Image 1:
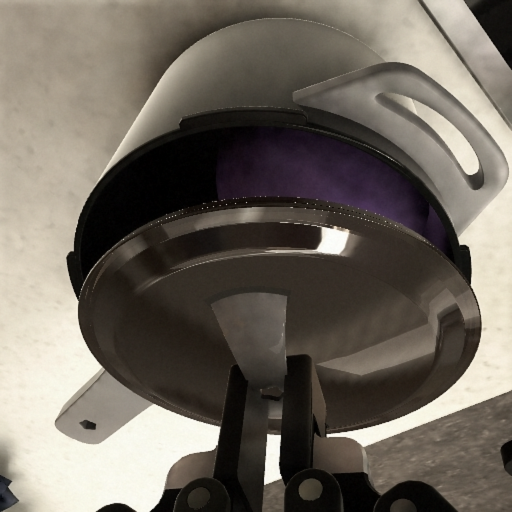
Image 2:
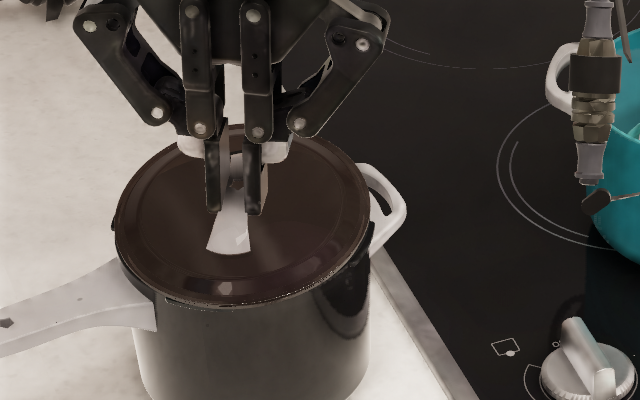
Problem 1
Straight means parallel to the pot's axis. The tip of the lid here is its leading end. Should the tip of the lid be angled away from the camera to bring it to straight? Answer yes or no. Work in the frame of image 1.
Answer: yes
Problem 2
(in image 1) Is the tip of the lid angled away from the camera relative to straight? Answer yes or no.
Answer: no
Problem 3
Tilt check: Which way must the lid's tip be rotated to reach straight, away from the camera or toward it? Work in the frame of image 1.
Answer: The tip must be rotated 7° away from the camera.
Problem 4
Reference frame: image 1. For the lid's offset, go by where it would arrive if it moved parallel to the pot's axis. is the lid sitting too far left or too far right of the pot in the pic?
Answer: too far right
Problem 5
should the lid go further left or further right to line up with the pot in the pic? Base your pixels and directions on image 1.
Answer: further left
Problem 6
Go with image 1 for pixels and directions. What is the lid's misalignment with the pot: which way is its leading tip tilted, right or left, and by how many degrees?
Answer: Left, 2 degrees
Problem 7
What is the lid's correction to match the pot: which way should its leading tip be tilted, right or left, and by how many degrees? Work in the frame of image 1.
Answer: Right, 2 degrees
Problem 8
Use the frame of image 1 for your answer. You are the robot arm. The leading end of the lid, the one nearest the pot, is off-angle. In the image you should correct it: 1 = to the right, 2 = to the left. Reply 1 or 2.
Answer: 1
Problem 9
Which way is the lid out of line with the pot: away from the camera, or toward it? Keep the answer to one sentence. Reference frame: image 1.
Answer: It is out of line away from the camera.
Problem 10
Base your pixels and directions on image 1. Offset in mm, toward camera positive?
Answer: -7 mm
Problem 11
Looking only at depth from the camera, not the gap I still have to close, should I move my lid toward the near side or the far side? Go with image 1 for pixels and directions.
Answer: Toward the near side.
